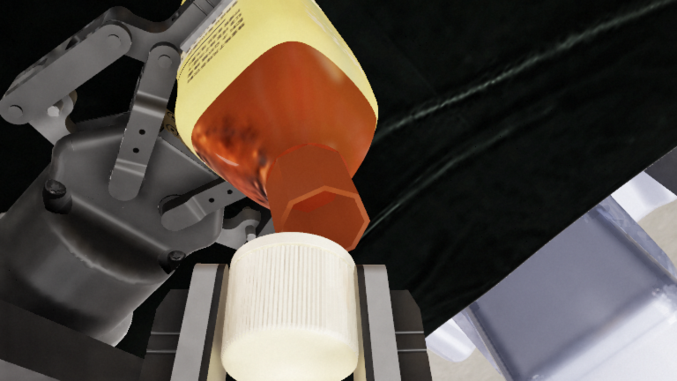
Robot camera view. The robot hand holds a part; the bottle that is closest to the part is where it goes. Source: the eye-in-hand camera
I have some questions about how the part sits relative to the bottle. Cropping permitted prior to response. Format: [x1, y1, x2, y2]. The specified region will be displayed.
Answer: [130, 81, 430, 381]
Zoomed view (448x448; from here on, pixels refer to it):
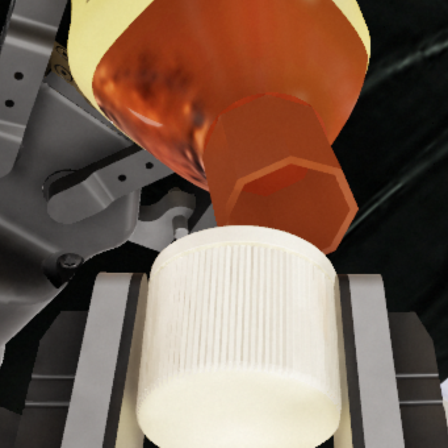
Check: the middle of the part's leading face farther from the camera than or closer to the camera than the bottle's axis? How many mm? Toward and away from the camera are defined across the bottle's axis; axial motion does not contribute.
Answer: 4 mm farther
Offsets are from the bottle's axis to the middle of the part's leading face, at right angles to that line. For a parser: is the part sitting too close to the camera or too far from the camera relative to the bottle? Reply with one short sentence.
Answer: It is too far from the camera.
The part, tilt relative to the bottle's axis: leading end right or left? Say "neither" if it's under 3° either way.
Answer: right
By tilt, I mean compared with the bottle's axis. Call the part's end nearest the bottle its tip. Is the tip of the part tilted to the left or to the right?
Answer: The tip is tilted to the right.
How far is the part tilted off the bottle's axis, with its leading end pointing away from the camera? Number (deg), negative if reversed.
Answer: -9
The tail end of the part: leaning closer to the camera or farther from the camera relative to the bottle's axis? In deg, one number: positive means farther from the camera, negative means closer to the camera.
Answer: 9
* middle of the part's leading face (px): x=245, y=280
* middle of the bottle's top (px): x=289, y=217
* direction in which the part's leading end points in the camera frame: [-0.03, -0.72, 0.70]
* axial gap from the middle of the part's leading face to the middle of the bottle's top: 7 mm
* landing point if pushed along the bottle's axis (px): x=238, y=253
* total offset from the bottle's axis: 11 mm
